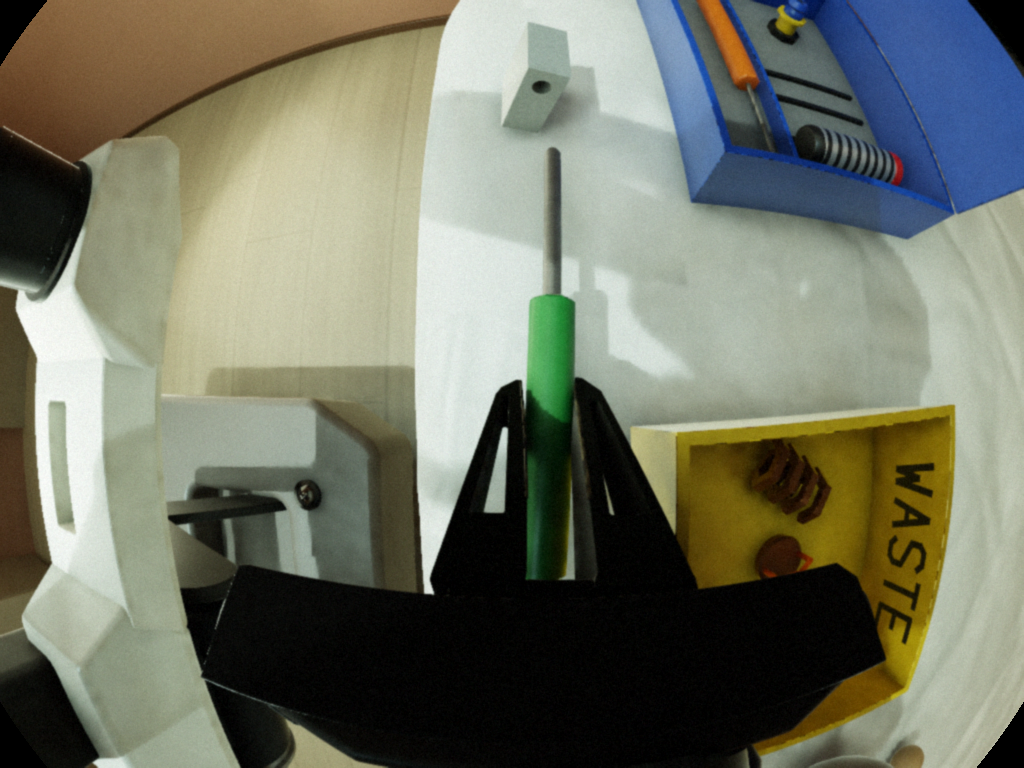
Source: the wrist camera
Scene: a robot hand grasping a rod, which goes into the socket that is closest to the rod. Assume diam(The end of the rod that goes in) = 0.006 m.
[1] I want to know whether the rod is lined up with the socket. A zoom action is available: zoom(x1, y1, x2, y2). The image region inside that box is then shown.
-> zoom(460, 70, 680, 290)
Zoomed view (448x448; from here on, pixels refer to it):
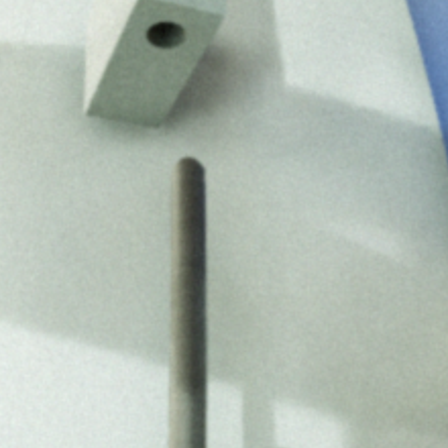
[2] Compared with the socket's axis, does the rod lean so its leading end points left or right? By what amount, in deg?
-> 1.3° right
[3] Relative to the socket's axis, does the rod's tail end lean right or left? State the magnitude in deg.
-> 1.3° left
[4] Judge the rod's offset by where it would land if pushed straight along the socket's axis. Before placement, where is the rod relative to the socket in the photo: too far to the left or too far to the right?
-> It's too far to the right.
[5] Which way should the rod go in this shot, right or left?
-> It should go left.
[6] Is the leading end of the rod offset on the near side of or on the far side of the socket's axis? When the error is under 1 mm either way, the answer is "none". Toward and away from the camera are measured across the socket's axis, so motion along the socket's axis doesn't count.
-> none
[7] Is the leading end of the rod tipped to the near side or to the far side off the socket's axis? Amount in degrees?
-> 3.2° to the far side
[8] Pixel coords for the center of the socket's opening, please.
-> (166, 35)
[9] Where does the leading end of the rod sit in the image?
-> (188, 162)
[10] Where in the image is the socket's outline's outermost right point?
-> (187, 35)
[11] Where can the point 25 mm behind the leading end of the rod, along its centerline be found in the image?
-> (188, 274)
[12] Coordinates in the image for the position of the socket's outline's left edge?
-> (146, 35)
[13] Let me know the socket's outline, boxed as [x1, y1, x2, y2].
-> [146, 22, 186, 48]
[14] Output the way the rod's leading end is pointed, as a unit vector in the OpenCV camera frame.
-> [0.04, -0.99, 0.13]
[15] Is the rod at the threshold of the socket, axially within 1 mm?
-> no
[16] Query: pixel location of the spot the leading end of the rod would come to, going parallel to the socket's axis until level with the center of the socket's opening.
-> (182, 35)
